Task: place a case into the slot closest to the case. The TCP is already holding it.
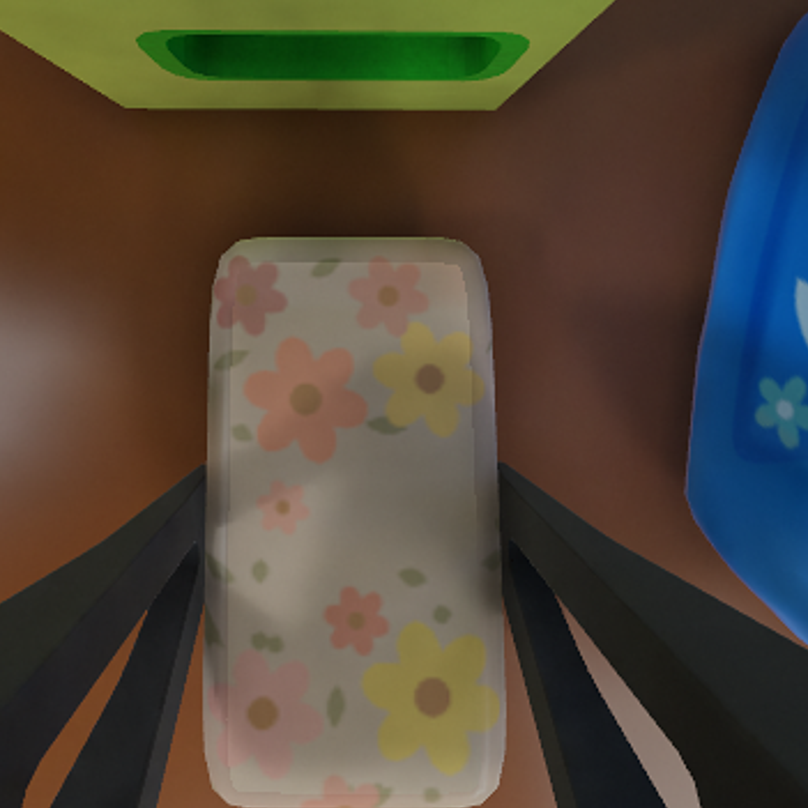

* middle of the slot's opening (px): (334, 59)
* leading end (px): (349, 239)
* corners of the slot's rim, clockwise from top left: (153, 34), (512, 35), (478, 78), (193, 77)
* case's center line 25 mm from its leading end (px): (350, 354)
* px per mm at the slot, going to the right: 5.3
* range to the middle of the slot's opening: 10.1 cm
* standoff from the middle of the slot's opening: 33.4 mm
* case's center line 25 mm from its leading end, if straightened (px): (348, 352)
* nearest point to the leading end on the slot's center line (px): (334, 237)
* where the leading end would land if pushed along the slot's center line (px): (349, 86)
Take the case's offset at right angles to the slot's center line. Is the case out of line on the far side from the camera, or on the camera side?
On the far side from the camera, 15.9 mm.
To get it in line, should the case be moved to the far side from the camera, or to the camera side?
To the camera side, 15.9 mm.
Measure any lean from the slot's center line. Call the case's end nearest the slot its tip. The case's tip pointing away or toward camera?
away
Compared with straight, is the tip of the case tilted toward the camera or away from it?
The tip is tilted 7° away from the camera.
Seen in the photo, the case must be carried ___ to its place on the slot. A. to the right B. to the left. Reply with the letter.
B
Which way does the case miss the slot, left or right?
right
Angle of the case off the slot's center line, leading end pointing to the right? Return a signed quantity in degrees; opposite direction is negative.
-1
